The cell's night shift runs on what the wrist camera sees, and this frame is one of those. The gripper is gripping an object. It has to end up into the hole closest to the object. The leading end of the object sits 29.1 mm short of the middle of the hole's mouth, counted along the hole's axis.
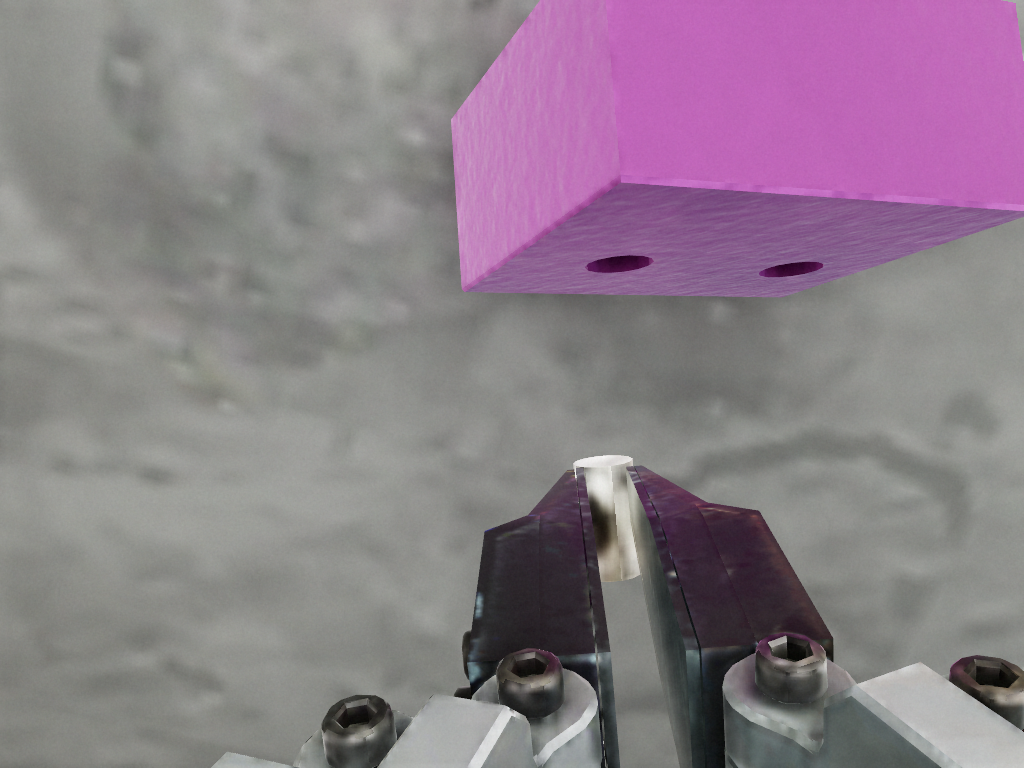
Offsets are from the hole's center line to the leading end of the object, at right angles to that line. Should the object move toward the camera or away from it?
toward
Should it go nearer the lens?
Yes
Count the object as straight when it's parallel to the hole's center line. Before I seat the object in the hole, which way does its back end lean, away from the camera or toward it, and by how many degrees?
Away from the camera, by 11.5 degrees.
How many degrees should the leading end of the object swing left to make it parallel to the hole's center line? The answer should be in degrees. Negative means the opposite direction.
-0.6
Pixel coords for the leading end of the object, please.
(602, 461)
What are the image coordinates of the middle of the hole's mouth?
(619, 264)
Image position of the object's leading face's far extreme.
(602, 455)
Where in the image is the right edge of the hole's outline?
(653, 261)
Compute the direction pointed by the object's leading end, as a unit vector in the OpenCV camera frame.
[-0.10, -0.99, -0.09]
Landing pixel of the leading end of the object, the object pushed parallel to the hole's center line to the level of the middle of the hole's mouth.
(588, 276)
